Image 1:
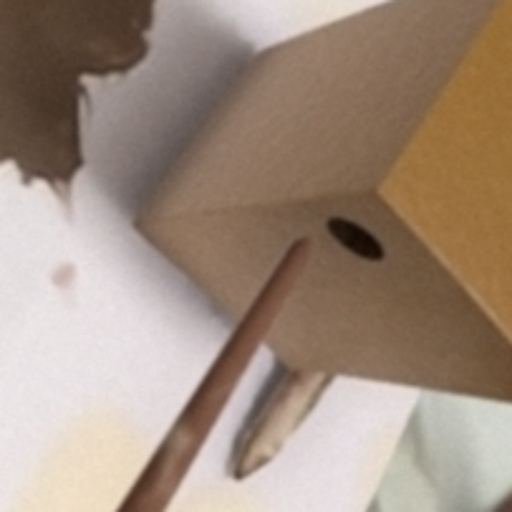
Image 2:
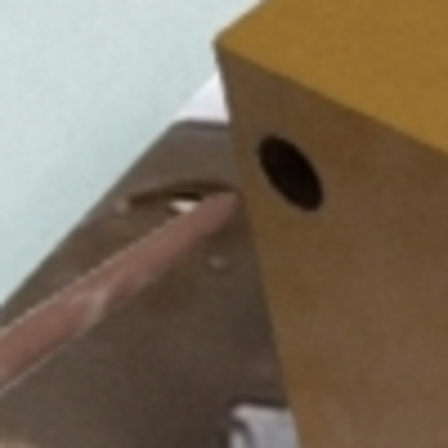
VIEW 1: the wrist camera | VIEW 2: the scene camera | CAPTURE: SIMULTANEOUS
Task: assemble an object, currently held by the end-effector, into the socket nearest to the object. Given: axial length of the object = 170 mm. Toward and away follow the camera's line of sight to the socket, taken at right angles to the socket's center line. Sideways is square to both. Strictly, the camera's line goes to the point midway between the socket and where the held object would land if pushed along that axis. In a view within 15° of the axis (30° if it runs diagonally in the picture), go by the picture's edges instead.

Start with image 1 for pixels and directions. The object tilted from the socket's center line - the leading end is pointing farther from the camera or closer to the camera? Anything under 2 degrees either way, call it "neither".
farther
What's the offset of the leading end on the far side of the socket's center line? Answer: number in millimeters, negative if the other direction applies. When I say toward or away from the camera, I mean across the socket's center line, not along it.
0.3
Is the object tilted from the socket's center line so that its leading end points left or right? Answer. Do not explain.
left
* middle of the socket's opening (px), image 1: (355, 239)
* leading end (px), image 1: (306, 239)
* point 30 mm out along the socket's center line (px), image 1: (225, 435)
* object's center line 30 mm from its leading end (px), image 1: (183, 442)
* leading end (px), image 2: (234, 199)
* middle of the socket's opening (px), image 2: (290, 173)
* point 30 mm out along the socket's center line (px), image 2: (65, 345)
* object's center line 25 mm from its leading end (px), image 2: (47, 328)
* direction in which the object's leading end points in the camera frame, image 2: [0.67, -0.48, 0.57]
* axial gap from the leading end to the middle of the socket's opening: 3.7 mm
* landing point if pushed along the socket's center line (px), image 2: (261, 178)
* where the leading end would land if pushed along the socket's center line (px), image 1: (321, 217)
